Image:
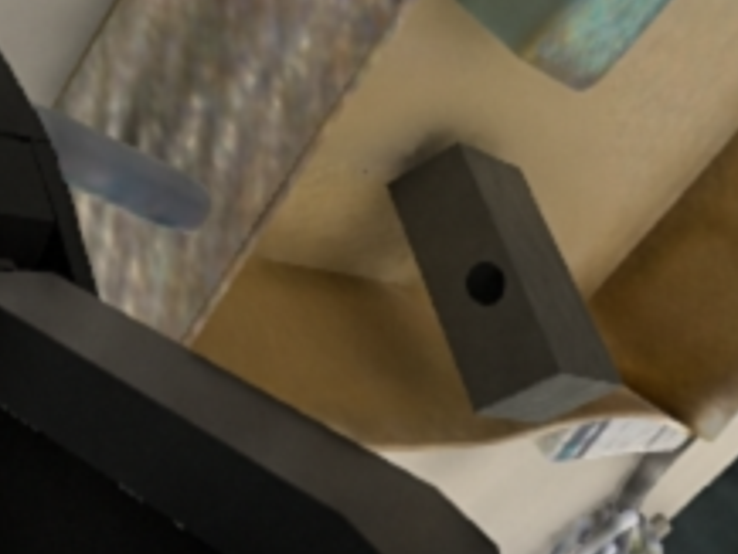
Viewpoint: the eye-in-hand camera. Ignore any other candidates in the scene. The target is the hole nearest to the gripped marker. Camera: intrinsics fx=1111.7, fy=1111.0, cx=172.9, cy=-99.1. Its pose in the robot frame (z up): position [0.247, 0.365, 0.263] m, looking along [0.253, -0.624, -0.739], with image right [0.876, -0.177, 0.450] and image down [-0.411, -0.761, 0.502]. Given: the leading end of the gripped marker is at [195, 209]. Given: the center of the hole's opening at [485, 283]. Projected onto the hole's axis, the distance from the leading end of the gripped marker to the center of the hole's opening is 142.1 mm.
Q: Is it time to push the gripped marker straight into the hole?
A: Not yet. Swing the gripped marker's back end 6 degrees down in the image and 4 degrees closer to the camera, pivoting on its leading end. Shift the gripped marker 2.0 mm up in the image and 9.1 mm farther from the camera. Then slide it straight in.
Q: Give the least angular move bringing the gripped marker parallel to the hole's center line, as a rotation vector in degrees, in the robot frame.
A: [5, 4, 3]
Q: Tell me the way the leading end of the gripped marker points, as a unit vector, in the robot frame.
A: [0.55, -0.83, 0.11]
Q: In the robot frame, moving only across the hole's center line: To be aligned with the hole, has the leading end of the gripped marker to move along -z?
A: yes
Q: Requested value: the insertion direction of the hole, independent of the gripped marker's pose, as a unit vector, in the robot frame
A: [0.60, -0.80, 0.00]
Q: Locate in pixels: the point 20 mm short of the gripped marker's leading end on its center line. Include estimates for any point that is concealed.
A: [128, 179]
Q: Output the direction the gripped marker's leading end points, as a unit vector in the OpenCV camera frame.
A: [0.68, 0.46, 0.57]
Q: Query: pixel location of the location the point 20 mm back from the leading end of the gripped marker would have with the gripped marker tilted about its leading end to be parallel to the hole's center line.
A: [129, 191]
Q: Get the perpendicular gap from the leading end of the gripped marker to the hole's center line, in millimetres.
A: 9.3
